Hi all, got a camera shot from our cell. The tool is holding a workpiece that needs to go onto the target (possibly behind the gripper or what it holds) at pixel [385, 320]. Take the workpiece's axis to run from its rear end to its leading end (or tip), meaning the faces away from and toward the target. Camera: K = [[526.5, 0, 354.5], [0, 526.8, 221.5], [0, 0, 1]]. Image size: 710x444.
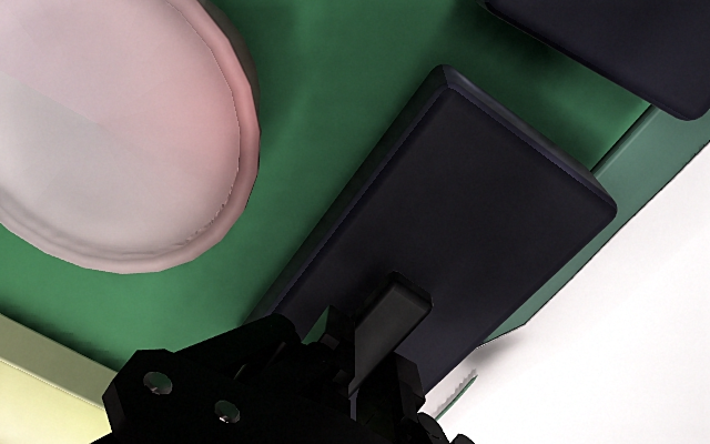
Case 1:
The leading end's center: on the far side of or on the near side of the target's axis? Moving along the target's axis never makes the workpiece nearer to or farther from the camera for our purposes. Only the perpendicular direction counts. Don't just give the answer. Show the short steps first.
Leading end at (356, 343), target at (385, 320)
Gap along the axis ≈ 17.1 mm
Pushed straight on, it lands at (360, 307)
Its miss has a component of 10.1 px to the near side
Scale that way ≈ 2.6 px/mm
Offset = 10.1 / 2.6 = 3.9 mm
Answer: near side
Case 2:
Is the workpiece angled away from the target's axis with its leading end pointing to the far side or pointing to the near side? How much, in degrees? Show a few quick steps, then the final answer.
Leading end at (356, 343)
10 mm back along its center line: (353, 366)
If it were straight, that would be at (353, 368)
The difference has a component of 1.9 px to the near side
At about 2.88 px/mm, that's 1.9 / 2.88 = 0.7 mm
Its rear end leans asin(0.7 / 10) = 4° that way, so its leading end points to the far side
Answer: far side, 4°
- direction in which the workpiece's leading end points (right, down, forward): [0.08, -0.40, 0.91]
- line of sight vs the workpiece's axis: 37°
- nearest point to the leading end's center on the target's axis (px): (383, 357)
